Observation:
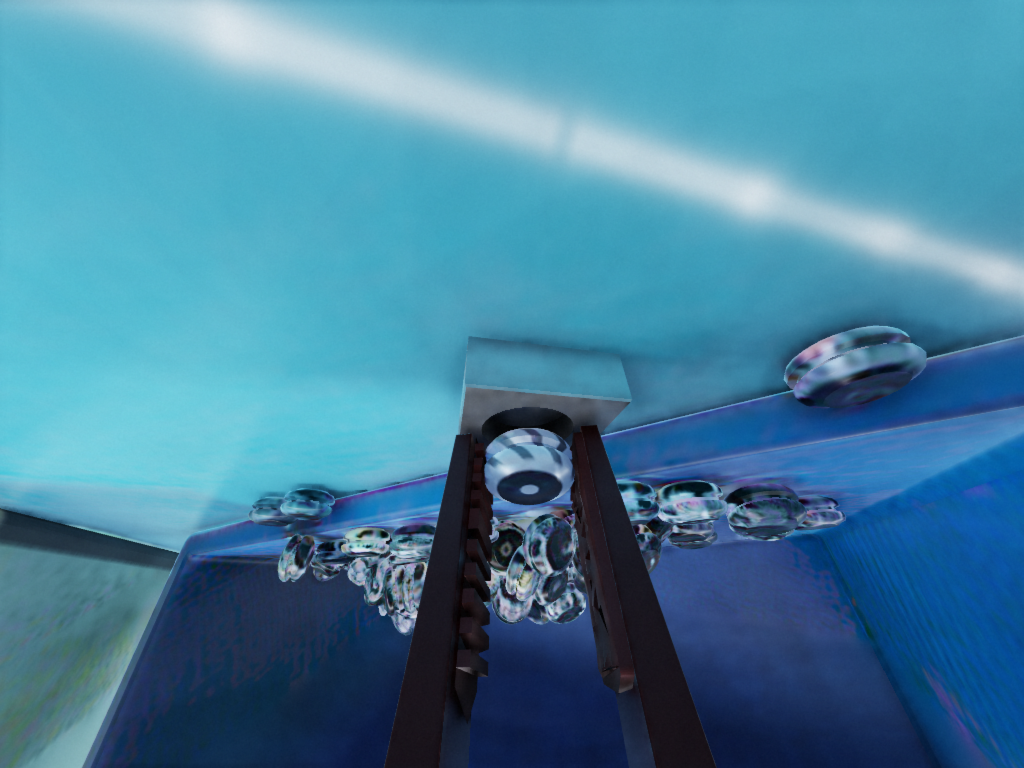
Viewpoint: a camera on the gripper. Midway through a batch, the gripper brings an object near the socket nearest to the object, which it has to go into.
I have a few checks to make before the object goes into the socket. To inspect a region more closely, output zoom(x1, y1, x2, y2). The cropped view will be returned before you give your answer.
zoom(440, 370, 610, 540)
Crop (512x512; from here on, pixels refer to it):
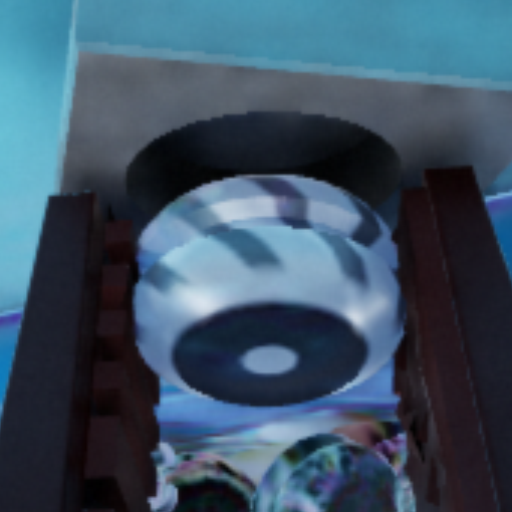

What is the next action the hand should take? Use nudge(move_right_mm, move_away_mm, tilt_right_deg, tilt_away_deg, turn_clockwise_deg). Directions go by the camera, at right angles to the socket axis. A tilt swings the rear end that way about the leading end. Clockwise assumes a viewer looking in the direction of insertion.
nudge(0.3, -5.7, 0, 13, 0)
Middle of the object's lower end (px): (263, 235)
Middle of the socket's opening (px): (263, 182)
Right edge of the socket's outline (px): (402, 176)
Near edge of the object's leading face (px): (259, 161)
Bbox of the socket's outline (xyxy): [124, 111, 402, 238]
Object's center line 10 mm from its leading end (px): (268, 338)
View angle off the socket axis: 63°
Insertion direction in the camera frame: [-0.02, -0.82, 0.58]
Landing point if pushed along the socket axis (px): (262, 212)
